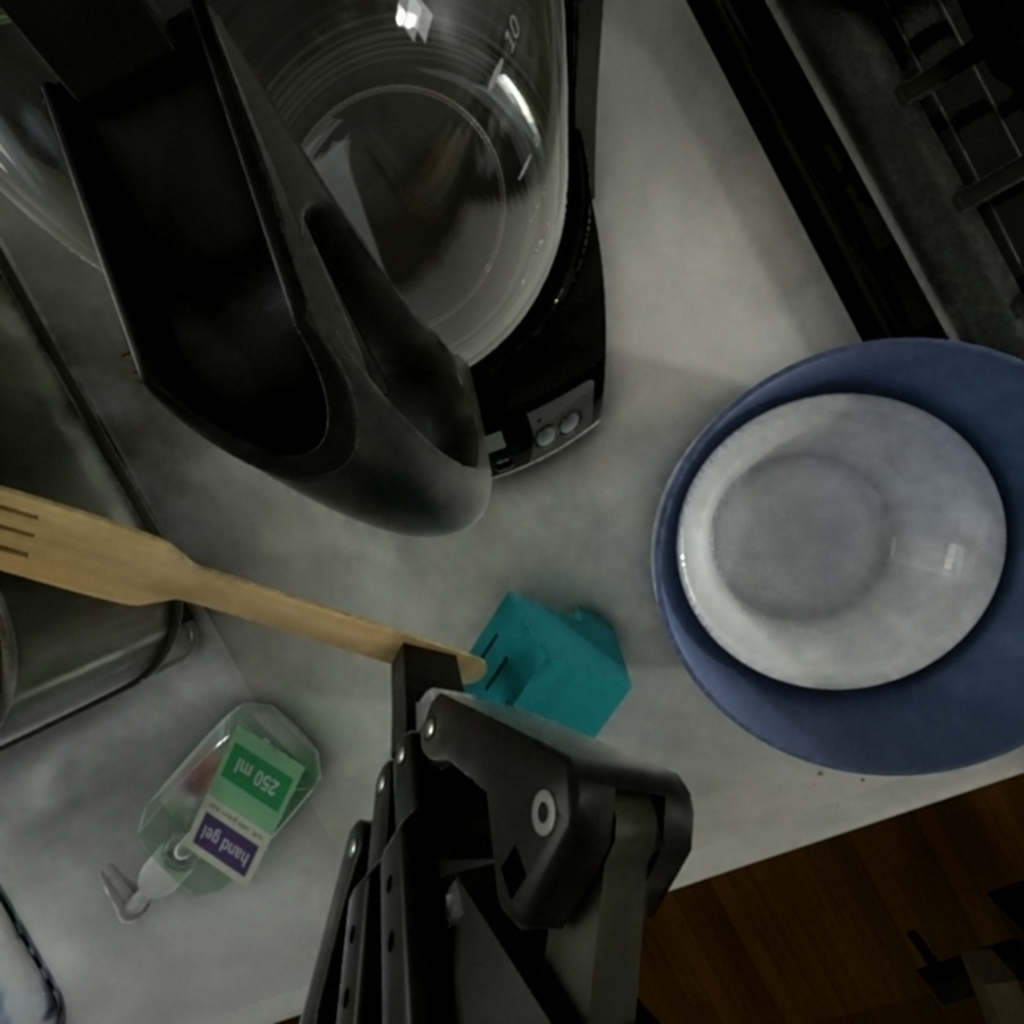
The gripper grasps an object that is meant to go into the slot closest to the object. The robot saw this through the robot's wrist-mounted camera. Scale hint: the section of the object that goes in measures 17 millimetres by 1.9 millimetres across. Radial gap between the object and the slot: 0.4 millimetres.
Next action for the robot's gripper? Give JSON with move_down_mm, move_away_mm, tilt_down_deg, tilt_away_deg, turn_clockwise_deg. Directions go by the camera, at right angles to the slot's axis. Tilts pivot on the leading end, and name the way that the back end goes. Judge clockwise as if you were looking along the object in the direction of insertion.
{"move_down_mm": -2.1, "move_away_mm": -0.3, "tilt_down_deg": 1, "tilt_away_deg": 1, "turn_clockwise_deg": -15}

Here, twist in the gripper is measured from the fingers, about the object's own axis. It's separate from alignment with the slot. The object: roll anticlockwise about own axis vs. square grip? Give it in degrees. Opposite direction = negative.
-8

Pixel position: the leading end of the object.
(483, 675)

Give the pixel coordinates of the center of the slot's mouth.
(496, 673)

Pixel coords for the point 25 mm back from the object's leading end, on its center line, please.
(430, 659)

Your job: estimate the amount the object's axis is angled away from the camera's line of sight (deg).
58

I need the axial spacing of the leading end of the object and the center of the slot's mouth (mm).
6.0

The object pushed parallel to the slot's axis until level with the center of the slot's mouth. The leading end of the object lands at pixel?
(494, 678)
